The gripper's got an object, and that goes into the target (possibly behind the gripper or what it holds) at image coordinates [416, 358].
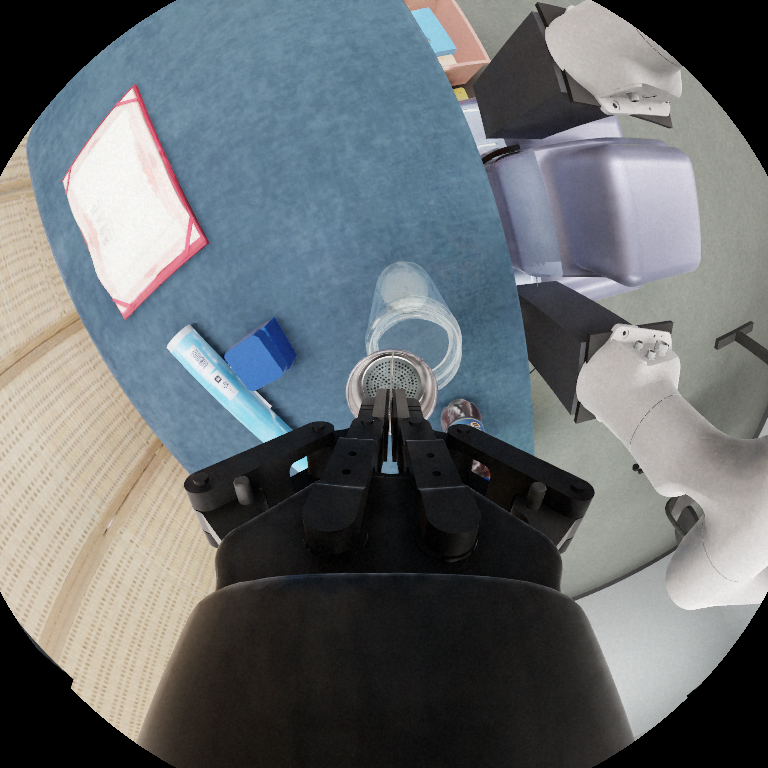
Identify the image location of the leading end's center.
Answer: [391, 385]
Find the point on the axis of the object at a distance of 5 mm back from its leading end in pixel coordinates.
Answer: [391, 388]
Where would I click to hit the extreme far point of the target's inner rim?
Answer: [418, 392]
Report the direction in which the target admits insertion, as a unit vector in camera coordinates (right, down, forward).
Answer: [0.01, -0.53, 0.85]
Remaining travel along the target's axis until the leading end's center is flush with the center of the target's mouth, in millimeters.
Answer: 15.7 mm
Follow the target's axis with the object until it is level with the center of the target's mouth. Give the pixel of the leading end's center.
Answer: [391, 372]
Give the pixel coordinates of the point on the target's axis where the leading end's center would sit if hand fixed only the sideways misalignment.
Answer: [418, 370]
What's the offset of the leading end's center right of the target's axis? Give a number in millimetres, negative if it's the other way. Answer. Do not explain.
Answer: -16.4
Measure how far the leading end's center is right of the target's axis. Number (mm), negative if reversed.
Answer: -16.4
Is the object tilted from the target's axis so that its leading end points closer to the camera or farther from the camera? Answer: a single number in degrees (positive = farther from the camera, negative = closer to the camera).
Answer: +12
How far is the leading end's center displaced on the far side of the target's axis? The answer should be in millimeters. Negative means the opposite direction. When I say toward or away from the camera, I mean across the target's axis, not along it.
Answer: +8.7
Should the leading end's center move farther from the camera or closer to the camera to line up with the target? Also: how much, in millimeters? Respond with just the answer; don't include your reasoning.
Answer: Closer, 8.7 mm
